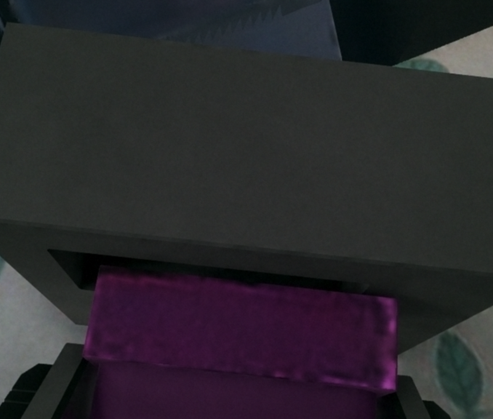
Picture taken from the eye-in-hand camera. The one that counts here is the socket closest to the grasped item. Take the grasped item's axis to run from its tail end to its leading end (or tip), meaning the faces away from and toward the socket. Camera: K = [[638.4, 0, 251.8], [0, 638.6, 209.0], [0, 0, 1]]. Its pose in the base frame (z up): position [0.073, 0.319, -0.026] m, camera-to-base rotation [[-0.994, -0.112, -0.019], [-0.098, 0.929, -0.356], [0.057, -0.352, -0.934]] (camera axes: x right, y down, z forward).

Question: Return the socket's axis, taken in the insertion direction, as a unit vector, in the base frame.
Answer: [0.00, -1.00, 0.00]
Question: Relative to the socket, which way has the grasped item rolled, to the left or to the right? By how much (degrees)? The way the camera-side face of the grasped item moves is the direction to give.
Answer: Right, 1 degree
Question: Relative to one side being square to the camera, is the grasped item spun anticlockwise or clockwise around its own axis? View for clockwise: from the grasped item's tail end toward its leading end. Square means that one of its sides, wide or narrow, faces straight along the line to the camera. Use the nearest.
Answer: Clockwise
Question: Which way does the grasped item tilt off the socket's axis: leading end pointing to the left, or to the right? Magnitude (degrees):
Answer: 0 degrees
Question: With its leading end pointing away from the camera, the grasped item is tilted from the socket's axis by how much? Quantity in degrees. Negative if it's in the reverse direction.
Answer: 1
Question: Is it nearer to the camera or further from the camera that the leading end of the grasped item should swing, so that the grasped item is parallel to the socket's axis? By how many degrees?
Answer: Nearer, 1 degree
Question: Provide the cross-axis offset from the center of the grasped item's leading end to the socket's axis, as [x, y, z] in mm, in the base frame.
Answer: [8.7, 0.0, 1.5]
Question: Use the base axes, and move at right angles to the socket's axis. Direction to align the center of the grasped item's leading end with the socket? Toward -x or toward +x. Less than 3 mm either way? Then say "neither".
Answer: +x
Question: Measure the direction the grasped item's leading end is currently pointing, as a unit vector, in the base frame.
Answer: [0.00, -1.00, -0.02]
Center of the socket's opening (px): (209, 287)
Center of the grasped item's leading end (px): (245, 299)
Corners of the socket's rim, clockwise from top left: (45, 248), (371, 284), (339, 317), (79, 289)
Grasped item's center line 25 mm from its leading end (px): (234, 410)
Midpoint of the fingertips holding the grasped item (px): (235, 399)
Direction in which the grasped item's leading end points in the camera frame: [0.10, -0.92, 0.37]
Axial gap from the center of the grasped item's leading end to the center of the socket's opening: 2 mm
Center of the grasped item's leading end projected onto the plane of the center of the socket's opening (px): (246, 292)
